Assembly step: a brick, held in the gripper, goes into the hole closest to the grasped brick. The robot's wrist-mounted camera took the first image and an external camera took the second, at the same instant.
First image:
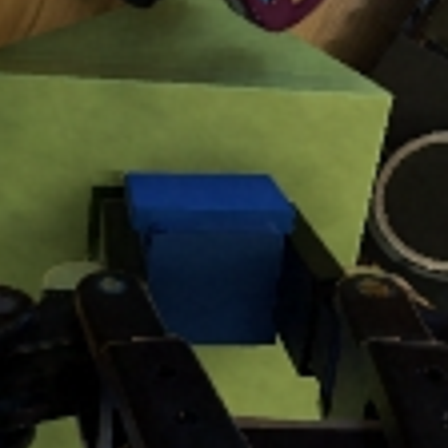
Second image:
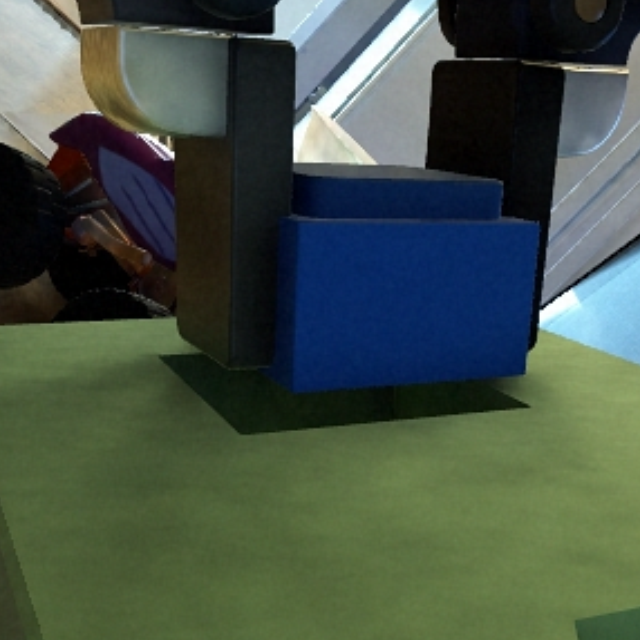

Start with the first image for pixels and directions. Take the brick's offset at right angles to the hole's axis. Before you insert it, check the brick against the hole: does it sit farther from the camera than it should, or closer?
Closer
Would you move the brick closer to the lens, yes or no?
No
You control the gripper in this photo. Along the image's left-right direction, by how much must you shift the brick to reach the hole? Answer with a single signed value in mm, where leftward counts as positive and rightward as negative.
+8.1 mm
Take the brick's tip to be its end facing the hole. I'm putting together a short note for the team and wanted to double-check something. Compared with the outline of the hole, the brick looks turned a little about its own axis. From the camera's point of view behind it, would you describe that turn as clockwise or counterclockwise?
Counterclockwise
